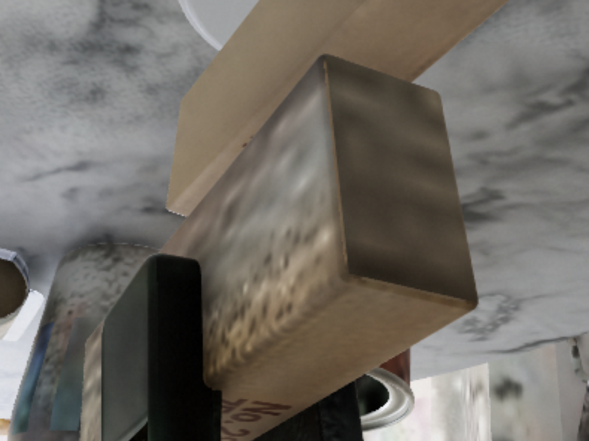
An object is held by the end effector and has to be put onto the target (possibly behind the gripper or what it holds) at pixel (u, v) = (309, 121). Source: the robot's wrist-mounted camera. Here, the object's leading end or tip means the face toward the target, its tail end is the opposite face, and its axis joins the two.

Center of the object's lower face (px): (219, 245)
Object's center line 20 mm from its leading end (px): (223, 384)
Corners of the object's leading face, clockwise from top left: (321, 47), (443, 89), (164, 352), (84, 339)
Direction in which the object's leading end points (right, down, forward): [-0.01, -0.89, 0.46]
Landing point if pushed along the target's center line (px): (233, 114)
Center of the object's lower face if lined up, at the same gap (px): (301, 253)
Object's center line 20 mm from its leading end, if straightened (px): (204, 386)
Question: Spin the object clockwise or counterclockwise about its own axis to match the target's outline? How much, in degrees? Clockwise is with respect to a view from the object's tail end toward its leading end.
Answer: Clockwise, 1°
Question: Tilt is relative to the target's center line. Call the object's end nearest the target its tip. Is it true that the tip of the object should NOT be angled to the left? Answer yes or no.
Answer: yes
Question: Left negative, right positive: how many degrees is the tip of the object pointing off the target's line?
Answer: -7°
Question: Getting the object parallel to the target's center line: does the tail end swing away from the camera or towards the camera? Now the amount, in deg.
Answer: Away, 3°
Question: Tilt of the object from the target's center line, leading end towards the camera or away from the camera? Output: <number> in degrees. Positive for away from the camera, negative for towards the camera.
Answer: 3
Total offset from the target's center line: 11.0 mm
